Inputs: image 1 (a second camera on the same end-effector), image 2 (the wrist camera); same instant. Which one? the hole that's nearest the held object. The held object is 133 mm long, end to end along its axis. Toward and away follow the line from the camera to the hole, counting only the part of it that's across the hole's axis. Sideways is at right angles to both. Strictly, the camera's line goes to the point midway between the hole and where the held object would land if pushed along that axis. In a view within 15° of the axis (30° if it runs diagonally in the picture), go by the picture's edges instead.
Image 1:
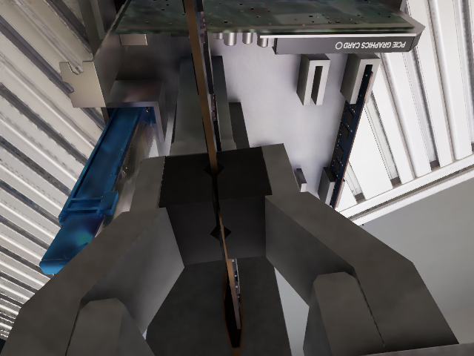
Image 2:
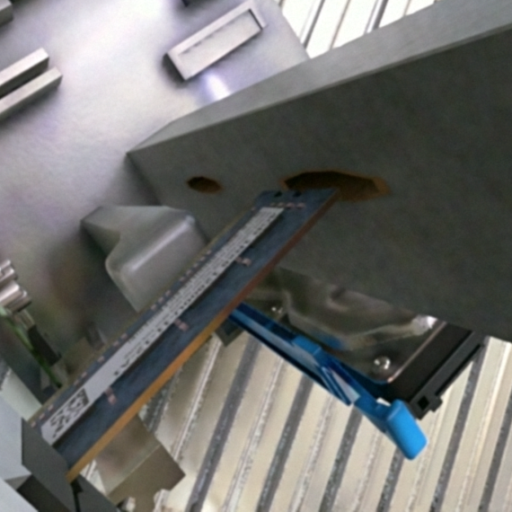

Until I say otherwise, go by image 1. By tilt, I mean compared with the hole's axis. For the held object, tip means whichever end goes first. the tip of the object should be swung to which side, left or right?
left
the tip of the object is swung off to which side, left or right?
right
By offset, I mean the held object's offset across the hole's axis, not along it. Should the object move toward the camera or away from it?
toward
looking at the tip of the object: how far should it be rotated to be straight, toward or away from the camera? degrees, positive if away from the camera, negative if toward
-3°
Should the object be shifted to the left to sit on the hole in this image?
Yes
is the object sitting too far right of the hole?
yes
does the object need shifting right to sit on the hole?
no
